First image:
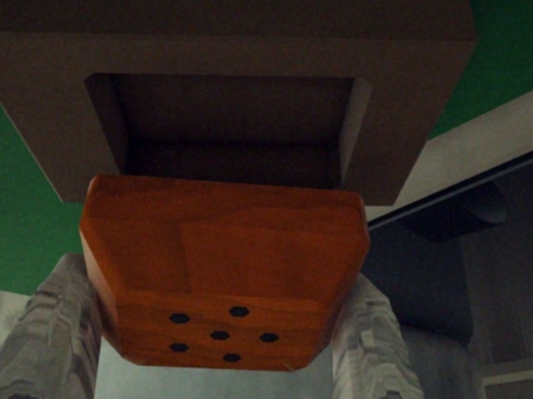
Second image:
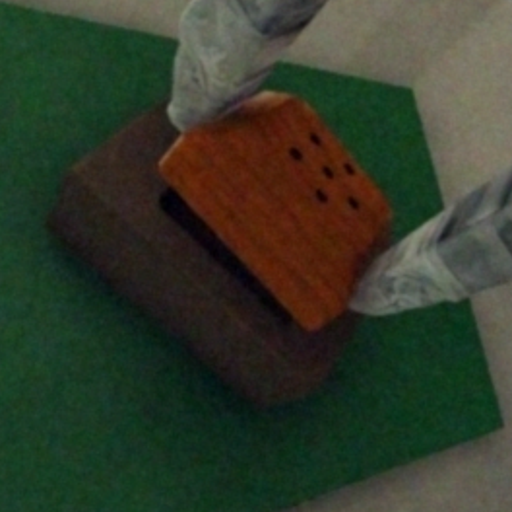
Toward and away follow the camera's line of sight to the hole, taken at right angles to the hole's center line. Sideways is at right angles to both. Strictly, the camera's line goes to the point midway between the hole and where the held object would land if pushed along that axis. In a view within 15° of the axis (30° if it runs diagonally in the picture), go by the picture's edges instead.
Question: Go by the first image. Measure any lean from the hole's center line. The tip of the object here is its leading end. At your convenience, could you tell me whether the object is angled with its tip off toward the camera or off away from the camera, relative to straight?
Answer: Away

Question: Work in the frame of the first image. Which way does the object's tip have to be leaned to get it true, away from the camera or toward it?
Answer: Toward

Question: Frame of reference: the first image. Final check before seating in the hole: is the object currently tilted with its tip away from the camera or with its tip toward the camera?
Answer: It is tilted with its tip 15° away from the camera.

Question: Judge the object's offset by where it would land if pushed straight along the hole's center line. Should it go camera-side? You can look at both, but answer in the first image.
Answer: Yes.

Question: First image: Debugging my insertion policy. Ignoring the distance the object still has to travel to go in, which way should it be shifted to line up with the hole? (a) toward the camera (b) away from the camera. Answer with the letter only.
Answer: a

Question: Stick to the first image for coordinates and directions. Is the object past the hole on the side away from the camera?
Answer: Yes

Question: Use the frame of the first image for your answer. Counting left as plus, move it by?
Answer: -0.8 mm

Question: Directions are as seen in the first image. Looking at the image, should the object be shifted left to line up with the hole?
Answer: No

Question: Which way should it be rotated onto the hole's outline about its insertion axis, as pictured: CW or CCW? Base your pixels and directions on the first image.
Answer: CCW

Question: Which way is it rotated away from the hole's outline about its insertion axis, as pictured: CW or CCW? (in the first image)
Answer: CW

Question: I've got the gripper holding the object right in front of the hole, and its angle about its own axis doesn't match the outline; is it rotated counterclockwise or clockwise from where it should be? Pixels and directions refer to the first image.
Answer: It's rotated 5° clockwise from where it should be.
